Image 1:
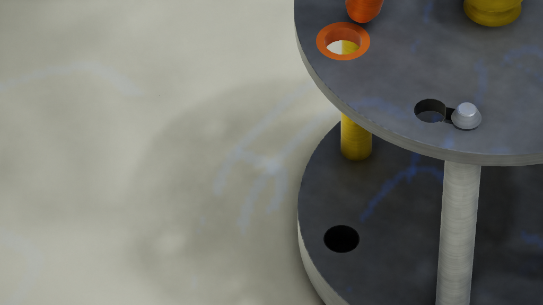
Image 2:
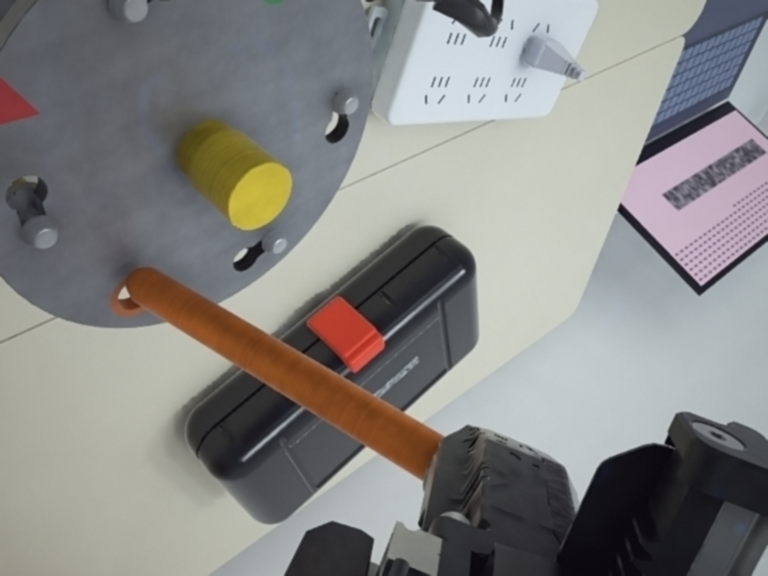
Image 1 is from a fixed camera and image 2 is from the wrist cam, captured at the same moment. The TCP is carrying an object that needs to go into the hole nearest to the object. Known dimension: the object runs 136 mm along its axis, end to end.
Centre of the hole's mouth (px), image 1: [343, 41]
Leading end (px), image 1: [360, 13]
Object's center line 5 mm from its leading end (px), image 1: [363, 3]
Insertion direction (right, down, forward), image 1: [0.02, 0.67, 0.75]
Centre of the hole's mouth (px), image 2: [136, 293]
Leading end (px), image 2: [136, 280]
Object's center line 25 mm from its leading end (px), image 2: [193, 313]
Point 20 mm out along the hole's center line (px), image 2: [169, 331]
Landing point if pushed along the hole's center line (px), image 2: [129, 272]
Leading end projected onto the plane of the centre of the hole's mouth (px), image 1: [359, 23]

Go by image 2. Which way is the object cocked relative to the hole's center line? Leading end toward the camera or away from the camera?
Away

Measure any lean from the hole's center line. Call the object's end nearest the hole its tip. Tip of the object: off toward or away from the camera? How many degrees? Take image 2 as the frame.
Away, 2°

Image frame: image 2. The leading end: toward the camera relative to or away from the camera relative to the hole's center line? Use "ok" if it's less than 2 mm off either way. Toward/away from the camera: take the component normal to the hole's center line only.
Toward

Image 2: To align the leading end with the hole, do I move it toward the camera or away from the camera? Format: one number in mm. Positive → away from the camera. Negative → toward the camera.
9.9

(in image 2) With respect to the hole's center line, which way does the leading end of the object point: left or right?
Left
